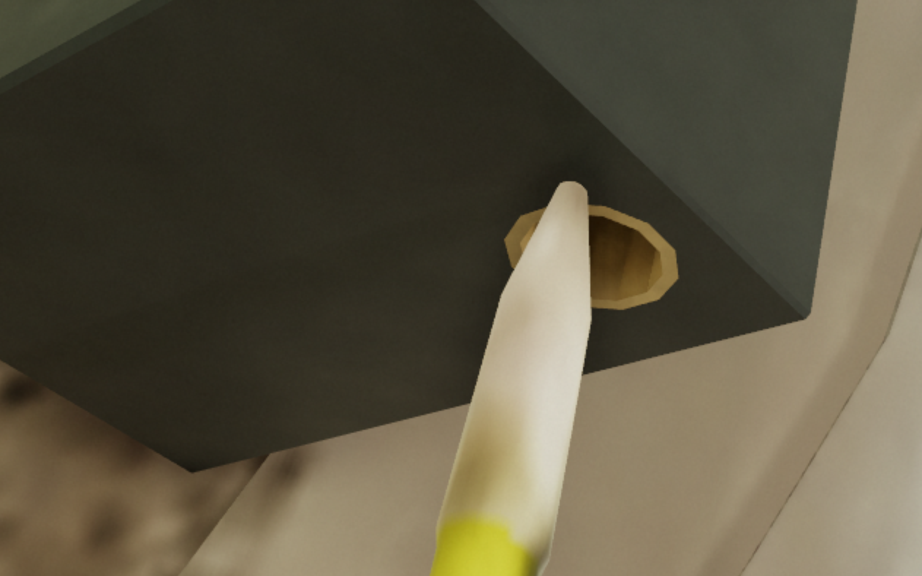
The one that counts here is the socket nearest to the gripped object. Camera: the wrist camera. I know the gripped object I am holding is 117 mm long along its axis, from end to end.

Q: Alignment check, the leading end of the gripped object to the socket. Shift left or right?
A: right
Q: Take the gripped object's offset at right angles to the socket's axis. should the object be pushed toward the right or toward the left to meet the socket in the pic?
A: toward the right
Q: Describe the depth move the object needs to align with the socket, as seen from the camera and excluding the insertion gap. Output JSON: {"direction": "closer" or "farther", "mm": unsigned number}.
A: {"direction": "farther", "mm": 7.9}
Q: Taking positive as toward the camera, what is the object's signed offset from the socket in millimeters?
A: +7.9 mm
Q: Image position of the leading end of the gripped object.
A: (572, 190)
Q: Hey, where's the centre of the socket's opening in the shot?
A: (591, 258)
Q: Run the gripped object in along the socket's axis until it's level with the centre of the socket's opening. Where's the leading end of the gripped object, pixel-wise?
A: (575, 180)
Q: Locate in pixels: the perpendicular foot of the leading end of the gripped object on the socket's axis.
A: (589, 268)
